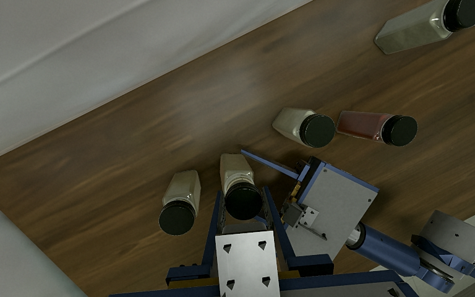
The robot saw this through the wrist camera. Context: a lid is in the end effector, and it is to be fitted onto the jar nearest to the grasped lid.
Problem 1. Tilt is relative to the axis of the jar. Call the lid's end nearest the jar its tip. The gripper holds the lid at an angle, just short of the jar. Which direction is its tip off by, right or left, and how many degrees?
Right, 7 degrees

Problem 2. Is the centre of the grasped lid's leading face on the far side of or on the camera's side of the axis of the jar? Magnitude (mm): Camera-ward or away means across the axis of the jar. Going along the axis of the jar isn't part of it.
Camera's side, 0.7 mm

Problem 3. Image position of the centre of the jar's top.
(240, 191)

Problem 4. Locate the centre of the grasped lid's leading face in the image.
(243, 198)

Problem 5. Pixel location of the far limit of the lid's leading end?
(248, 213)

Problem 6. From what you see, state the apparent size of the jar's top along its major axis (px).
29 px

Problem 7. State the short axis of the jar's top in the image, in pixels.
26 px

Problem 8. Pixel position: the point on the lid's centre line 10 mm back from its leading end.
(243, 203)

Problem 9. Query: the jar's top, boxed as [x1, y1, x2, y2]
[226, 178, 255, 204]

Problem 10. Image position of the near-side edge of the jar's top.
(236, 178)

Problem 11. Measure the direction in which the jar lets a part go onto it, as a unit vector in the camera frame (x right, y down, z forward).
[-0.15, -0.25, 0.96]

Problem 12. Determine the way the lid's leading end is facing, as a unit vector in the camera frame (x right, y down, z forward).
[-0.02, -0.27, 0.96]

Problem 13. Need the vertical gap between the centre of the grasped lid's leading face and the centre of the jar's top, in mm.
17.5 mm

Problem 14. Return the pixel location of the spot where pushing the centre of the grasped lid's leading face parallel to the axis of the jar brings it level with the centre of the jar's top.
(240, 191)
